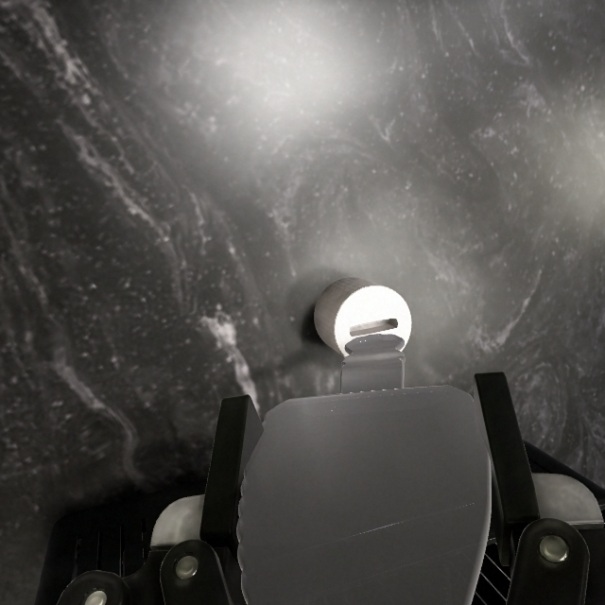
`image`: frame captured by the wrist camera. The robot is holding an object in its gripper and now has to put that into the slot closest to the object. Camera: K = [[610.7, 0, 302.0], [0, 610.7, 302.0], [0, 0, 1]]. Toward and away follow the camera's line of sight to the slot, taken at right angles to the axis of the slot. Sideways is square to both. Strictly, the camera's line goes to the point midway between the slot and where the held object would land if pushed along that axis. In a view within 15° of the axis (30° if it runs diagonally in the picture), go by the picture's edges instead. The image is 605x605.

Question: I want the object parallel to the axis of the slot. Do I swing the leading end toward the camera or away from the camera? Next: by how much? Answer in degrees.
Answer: Toward, 21.7 degrees
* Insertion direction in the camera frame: [-0.27, -0.16, 0.95]
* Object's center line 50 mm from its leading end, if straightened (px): (420,362)
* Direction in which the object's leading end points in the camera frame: [0.13, -0.12, 0.98]
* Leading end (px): (374,336)
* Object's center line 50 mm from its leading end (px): (373,357)
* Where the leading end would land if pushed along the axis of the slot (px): (373,335)
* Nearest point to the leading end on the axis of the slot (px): (375,327)
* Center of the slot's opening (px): (373,327)
